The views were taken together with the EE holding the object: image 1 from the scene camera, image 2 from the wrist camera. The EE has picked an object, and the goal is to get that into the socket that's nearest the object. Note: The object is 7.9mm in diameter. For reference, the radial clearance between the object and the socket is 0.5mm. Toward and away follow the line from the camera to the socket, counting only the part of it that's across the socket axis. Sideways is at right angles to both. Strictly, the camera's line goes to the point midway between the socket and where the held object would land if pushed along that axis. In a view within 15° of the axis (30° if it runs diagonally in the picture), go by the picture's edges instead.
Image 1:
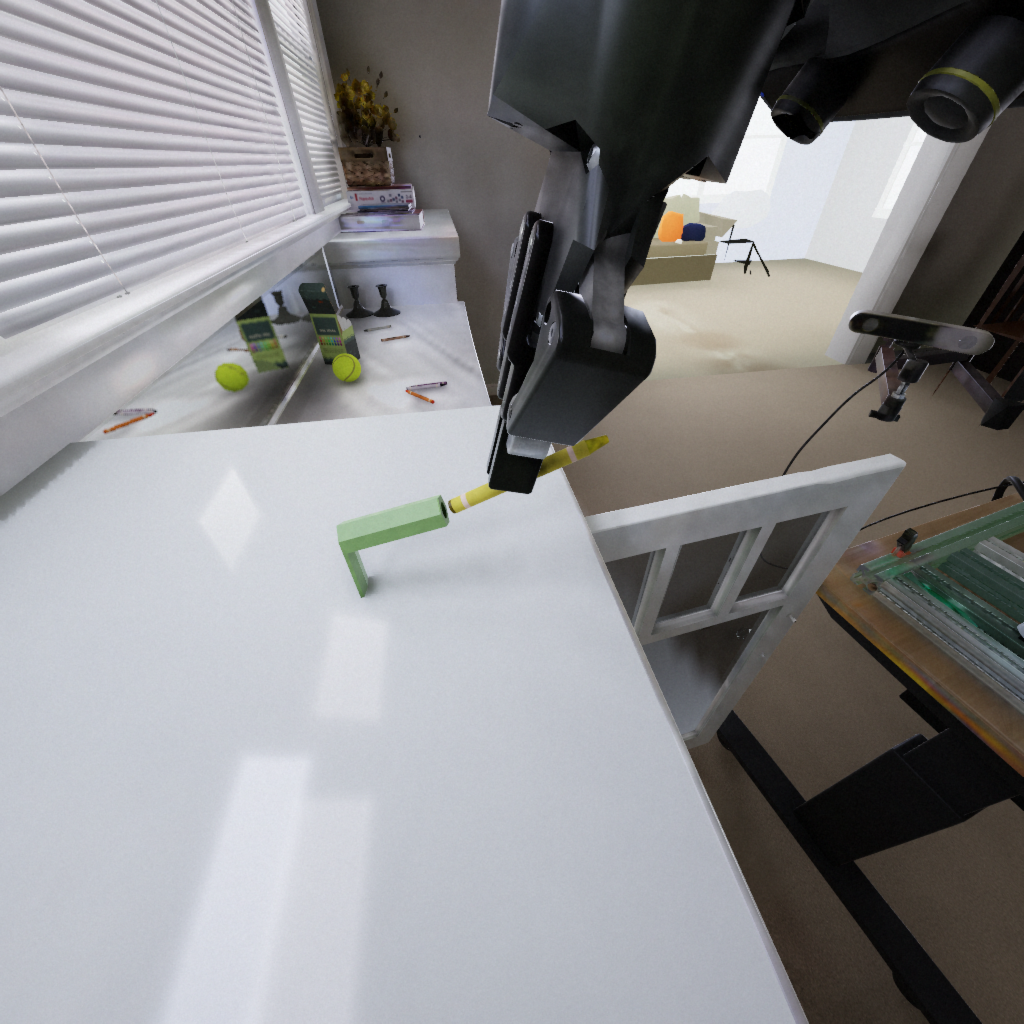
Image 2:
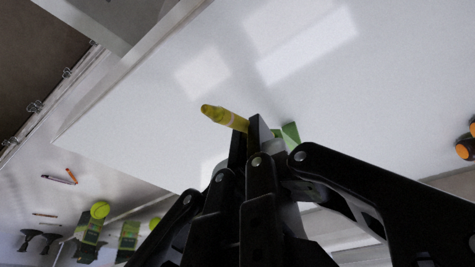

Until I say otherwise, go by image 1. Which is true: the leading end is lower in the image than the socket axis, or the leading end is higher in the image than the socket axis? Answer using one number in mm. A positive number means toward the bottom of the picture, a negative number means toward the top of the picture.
-0.4

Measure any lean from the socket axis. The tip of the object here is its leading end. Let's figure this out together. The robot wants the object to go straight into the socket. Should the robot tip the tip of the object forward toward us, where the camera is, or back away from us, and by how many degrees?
Forward toward us, 10 degrees.

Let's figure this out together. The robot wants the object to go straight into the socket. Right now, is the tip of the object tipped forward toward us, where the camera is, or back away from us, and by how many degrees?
Back away from us, 10 degrees.

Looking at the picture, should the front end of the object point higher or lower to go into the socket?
higher
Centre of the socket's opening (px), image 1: (443, 510)
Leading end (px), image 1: (451, 507)
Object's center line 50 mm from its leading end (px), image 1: (539, 468)
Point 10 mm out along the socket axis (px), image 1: (462, 505)
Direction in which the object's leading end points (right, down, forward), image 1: [-0.90, 0.38, 0.23]
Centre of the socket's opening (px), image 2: (272, 138)
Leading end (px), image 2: (270, 136)
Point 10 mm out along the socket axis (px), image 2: (267, 134)
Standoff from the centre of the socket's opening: 4.2 mm
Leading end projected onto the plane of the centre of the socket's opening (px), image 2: (272, 138)
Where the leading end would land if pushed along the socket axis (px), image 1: (443, 509)

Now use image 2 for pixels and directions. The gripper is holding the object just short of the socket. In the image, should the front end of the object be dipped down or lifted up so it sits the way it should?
down

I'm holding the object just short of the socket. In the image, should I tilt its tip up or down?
Down
